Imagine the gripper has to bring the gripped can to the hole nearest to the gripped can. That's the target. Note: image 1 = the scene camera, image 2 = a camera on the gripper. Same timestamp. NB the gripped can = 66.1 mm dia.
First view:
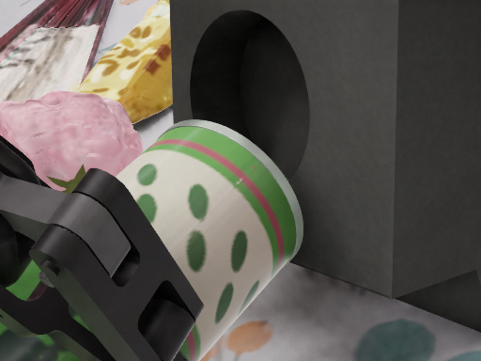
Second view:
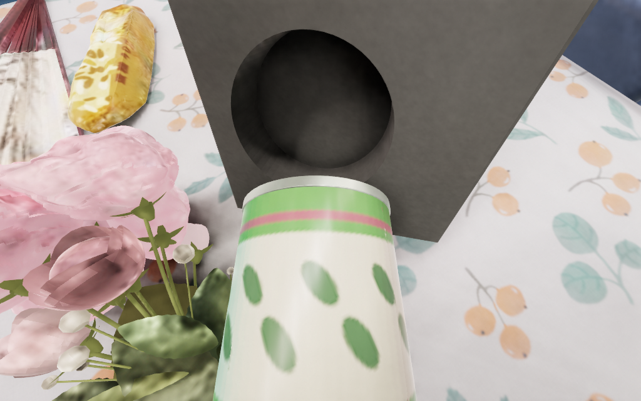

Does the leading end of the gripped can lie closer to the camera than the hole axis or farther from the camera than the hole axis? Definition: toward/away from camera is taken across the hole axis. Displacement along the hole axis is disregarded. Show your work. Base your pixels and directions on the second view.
The second view: leading end at (316, 212), hole at (308, 133)
The first view: leading end at (227, 195), hole at (245, 103)
Let g be the gap along the axis, d the offset away from the second view's camera, and s the offset to the right in the second view
s ≈ 16.6 mm
In the second view it looks 28.8 mm out along the axis: 0.48 g + 0.86 d - 0.16 s = 28.8
In the first view it looks 12.1 mm out along the axis: 0.78 g + 0.32 d - 0.54 s = 12.1
Solving: g = 15.6 mm, d = 27.9 mm
Answer: farther

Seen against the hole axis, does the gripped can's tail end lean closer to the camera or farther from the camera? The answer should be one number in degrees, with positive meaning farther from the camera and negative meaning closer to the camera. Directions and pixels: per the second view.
18

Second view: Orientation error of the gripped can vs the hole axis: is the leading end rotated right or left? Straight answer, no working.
left
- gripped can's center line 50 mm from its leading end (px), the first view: (143, 279)
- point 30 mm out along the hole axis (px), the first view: (181, 114)
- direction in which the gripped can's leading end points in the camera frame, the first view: [0.56, -0.56, 0.61]
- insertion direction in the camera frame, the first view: [0.77, -0.17, 0.61]
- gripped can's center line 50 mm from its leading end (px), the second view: (315, 335)
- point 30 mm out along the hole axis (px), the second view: (286, 172)
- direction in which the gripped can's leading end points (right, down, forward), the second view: [0.00, -0.91, 0.42]
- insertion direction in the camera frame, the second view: [0.20, -0.66, 0.72]
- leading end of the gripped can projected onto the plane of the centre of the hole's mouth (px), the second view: (323, 191)
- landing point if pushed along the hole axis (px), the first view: (259, 188)

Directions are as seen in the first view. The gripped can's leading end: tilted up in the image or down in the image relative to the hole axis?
up

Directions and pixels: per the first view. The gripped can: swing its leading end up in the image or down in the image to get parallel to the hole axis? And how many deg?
down, 25°
